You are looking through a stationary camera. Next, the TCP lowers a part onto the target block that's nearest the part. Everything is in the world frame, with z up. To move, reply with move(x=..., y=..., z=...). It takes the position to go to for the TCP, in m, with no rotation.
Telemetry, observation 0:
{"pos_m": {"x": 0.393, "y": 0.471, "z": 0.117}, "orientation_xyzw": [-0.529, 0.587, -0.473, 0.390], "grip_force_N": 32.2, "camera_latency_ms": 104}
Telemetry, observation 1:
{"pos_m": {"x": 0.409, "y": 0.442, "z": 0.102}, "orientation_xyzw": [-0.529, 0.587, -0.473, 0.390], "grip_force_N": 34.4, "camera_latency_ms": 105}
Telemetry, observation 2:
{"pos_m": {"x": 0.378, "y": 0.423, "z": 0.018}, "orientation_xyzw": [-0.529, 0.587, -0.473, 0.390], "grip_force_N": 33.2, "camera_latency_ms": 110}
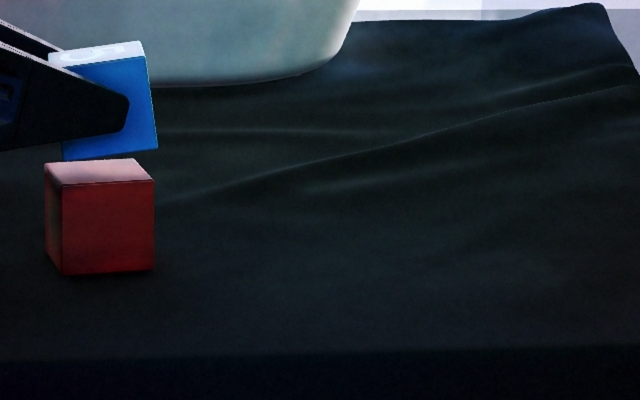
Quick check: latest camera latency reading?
110 ms
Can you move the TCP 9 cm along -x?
move(x=0.288, y=0.423, z=0.018)
